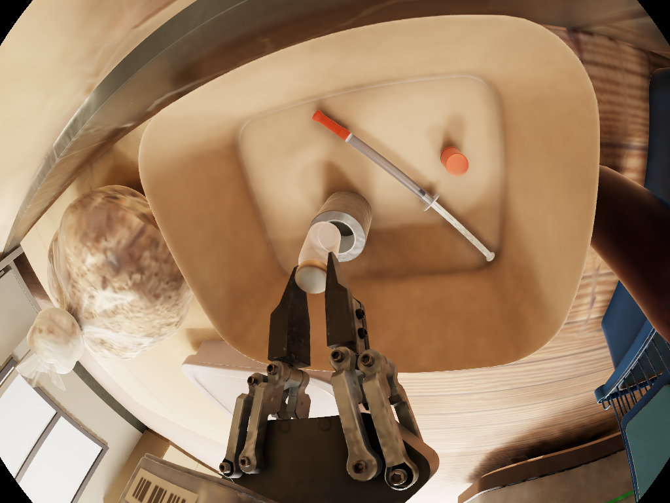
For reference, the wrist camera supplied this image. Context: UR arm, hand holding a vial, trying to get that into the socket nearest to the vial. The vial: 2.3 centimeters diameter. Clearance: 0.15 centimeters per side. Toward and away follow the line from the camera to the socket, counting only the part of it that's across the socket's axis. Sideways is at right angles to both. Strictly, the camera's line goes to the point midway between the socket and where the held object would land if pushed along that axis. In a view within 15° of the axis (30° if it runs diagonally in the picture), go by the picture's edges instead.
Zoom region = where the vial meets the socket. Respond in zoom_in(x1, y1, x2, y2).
zoom_in(260, 190, 390, 320)
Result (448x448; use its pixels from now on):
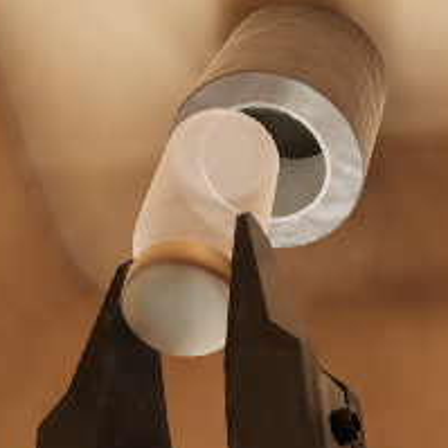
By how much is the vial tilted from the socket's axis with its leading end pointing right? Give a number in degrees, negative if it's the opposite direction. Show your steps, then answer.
Leading end at [223, 156]
50 mm back along its center line: [181, 304]
If it were straight, that would be at [144, 300]
The difference has a component of 35.1 px right
At about 6.2 px/mm, that's 35.1 / 6.2 = 5.7 mm
Its rear end leans asin(5.7 / 50) = 7° that way, so its leading end points left
Answer: -7
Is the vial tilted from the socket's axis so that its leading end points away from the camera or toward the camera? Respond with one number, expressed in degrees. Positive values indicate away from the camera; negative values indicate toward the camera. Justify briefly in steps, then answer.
Leading end at [223, 156]
50 mm back along its center line: [181, 304]
If it were straight, that would be at [144, 300]
The difference has a component of 11.7 px toward the camera
At about 4.6 px/mm, that's 11.7 / 4.6 = 2.5 mm
Its rear end leans asin(2.5 / 50) = 3° that way, so its leading end points away from the camera
Answer: 3
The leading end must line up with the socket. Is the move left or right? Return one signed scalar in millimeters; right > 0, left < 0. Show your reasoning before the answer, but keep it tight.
Leading end at [223, 156], socket at [263, 164]
Gap along the axis ≈ 2.8 mm
Pushed straight in, it lands at [227, 149]
Its miss has a component of 39.2 px left
Scale that way ≈ 4.82 px/mm
Offset = 39.2 / 4.82 = 8.1 mm
Answer: 8.1
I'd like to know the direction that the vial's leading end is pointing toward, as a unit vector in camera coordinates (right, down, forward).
[0.10, -0.53, 0.84]
